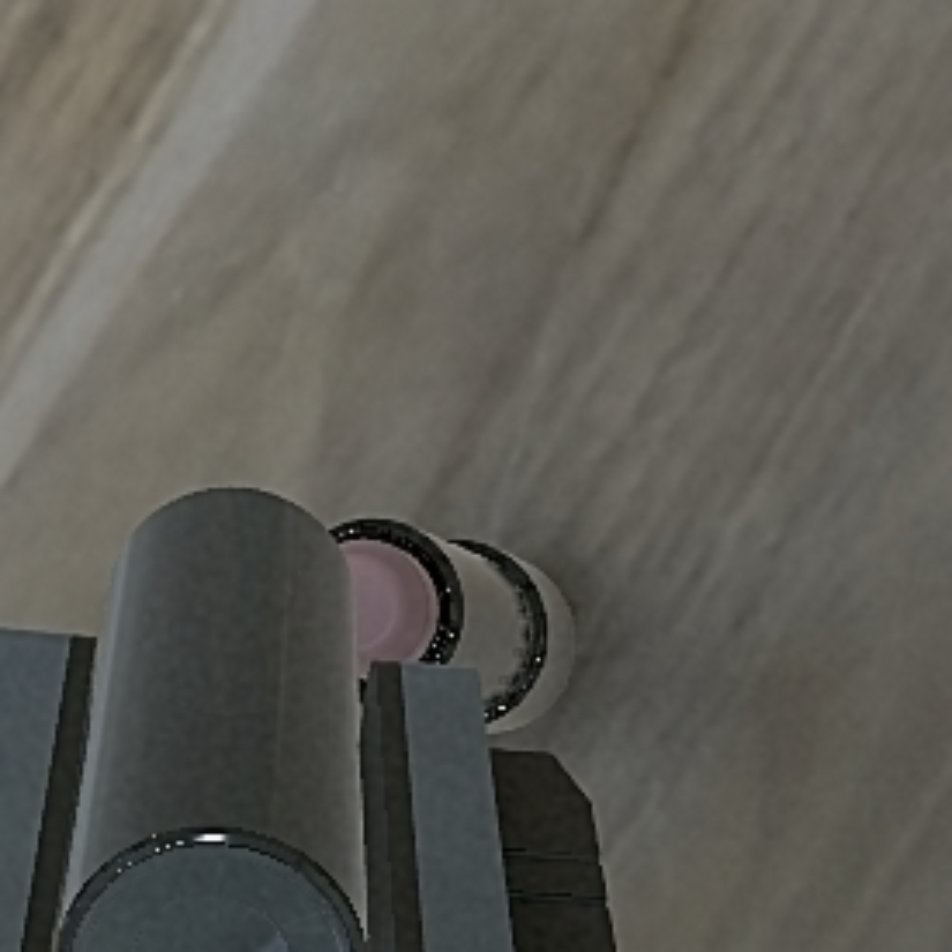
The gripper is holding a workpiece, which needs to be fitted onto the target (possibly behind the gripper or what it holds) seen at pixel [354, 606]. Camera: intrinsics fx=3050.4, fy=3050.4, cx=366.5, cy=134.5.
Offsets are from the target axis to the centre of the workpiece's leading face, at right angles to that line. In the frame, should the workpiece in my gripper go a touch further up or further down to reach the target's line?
up

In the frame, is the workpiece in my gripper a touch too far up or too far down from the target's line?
down

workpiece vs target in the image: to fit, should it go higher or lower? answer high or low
high

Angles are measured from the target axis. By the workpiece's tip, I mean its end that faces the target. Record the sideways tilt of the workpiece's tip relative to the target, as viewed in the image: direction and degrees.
Left, 12°

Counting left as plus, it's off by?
3.6 mm

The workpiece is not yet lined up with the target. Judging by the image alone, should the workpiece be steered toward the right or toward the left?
Toward the right

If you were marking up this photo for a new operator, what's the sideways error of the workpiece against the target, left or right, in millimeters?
Left, 3.6 mm

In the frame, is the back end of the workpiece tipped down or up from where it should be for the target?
down
